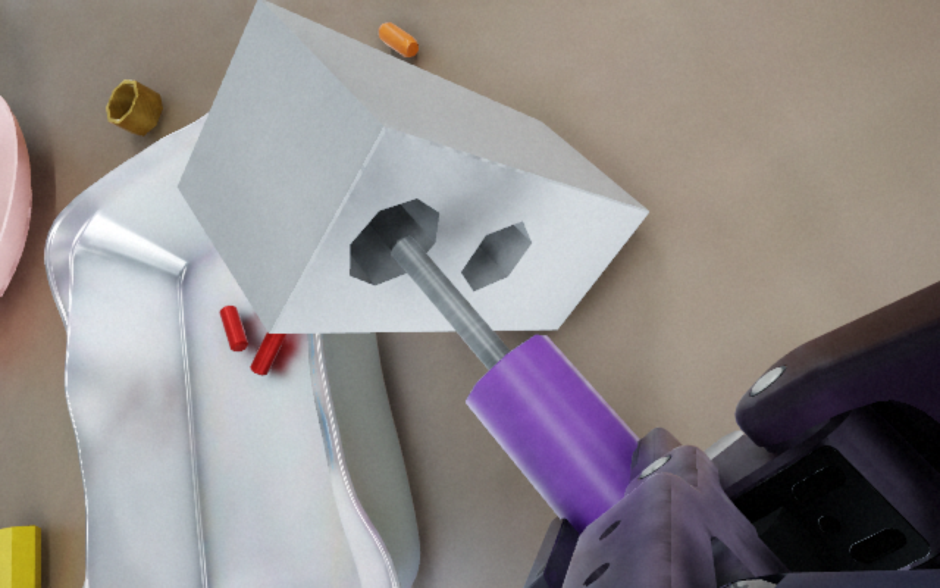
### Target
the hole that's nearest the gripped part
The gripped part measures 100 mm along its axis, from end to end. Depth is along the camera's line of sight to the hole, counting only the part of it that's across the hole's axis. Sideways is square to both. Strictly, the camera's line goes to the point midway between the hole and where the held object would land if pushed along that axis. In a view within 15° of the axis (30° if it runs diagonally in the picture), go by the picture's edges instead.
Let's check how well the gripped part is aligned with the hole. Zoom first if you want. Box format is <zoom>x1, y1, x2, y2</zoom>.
<zoom>210, 80, 640, 510</zoom>
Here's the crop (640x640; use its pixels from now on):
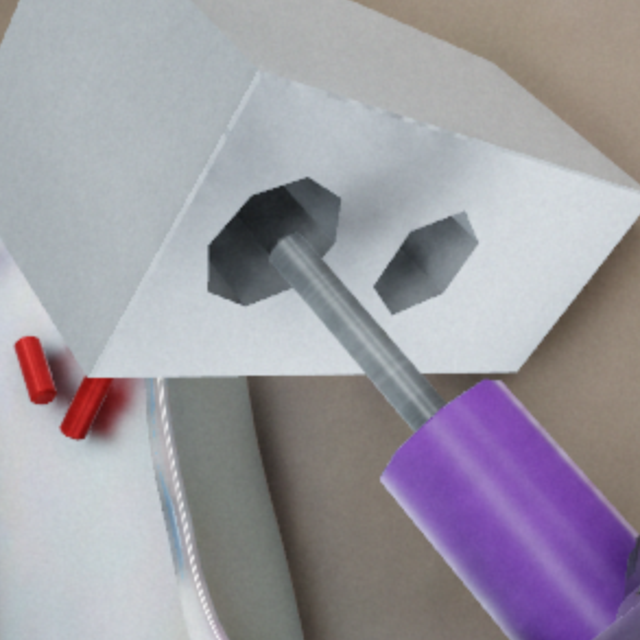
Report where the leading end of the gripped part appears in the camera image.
[282, 244]
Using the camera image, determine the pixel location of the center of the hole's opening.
[275, 244]
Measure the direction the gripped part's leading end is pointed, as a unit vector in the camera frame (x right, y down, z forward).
[-0.63, -0.72, 0.29]
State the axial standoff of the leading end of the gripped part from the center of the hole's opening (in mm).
1.1 mm
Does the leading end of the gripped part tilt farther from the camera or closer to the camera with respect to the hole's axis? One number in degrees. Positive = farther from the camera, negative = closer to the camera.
-12
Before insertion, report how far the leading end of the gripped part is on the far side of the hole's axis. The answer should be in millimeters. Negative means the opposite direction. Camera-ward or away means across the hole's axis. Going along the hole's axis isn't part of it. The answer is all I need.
-0.4
